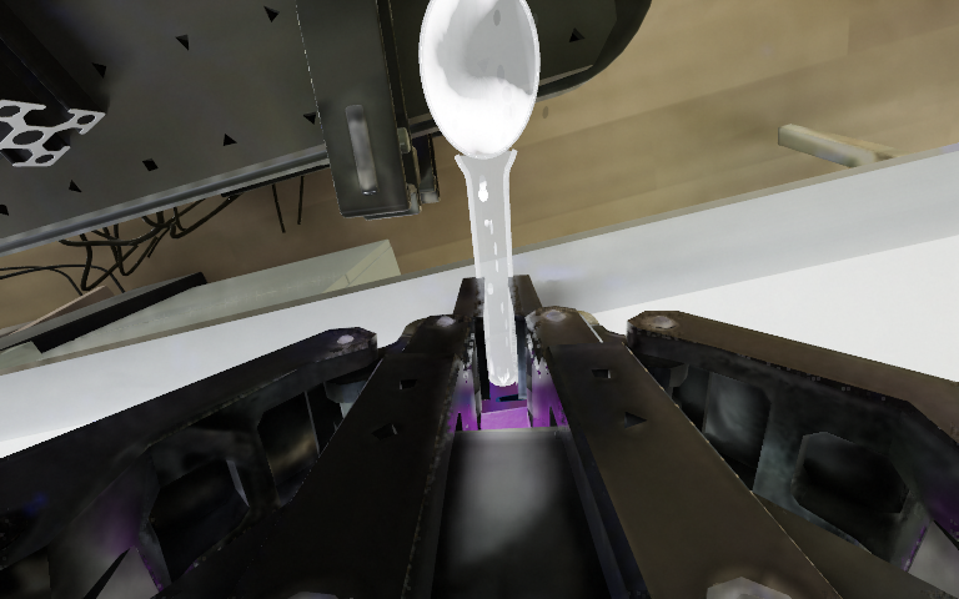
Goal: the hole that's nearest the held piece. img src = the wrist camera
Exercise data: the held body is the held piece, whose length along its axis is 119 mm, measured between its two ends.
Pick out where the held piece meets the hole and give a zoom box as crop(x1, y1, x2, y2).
crop(440, 290, 570, 420)
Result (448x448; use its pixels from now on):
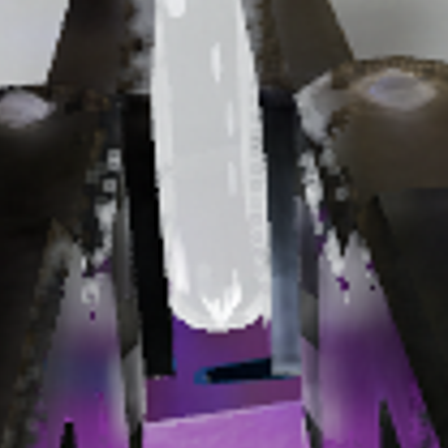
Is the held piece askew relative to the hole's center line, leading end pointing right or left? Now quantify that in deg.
left, 5.0°
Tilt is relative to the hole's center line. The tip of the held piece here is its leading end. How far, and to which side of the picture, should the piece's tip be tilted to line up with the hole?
5.0° to the right
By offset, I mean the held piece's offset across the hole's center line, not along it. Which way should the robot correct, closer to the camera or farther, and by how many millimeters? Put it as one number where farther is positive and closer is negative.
-2 mm
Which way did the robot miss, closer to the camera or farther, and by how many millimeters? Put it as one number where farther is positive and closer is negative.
+2 mm
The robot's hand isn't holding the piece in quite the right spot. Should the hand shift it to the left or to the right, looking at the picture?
It should shift it to the right.
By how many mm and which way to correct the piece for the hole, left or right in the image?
3 mm right
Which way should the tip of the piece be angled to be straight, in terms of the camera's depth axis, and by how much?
Toward the camera, 14.5°
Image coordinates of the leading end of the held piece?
[221, 325]
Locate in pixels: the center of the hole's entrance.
[261, 370]
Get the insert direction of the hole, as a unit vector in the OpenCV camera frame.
[0.19, 0.92, 0.33]
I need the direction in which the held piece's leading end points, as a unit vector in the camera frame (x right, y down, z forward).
[0.09, 0.82, 0.56]
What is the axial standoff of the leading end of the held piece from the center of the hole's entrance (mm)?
5 mm
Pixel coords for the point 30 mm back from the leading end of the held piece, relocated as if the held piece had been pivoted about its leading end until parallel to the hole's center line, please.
[171, 75]
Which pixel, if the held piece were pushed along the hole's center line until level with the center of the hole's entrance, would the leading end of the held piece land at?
[230, 365]
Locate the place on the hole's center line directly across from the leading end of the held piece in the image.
[253, 329]
